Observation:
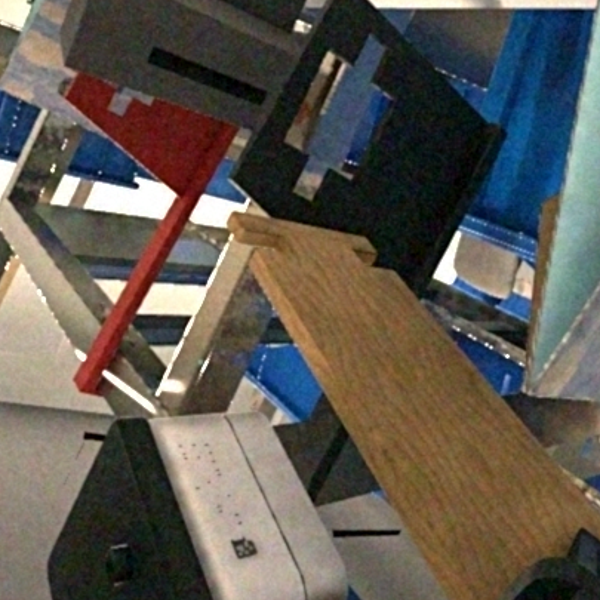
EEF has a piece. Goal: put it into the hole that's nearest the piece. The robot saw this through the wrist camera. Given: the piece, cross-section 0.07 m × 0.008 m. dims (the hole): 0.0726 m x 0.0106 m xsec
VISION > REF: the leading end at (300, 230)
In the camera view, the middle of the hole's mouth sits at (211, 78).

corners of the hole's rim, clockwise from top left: (153, 46), (268, 92), (261, 106), (146, 62)
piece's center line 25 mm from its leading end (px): (326, 265)
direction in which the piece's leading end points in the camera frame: [-0.52, -0.58, 0.63]
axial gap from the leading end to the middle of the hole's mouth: 156 mm
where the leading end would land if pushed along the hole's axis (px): (219, 67)
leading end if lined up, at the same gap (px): (288, 244)

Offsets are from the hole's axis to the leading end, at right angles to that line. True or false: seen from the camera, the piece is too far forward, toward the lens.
True

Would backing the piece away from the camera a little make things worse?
No

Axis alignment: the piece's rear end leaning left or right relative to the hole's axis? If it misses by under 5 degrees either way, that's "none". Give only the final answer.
right
